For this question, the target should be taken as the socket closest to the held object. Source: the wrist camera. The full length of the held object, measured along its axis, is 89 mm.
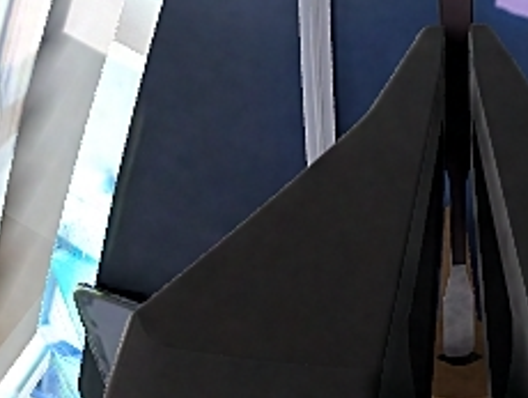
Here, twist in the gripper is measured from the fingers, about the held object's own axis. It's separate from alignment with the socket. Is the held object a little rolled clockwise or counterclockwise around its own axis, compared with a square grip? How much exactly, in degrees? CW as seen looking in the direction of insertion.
Can't tell exactly from this view: probably between 0.0° and 28.0° counterclockwise. A closer look or another angle would help.
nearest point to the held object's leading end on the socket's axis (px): [459, 356]
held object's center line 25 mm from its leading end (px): [458, 264]
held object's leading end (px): [459, 356]
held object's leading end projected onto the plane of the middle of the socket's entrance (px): [459, 356]
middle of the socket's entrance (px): [459, 357]
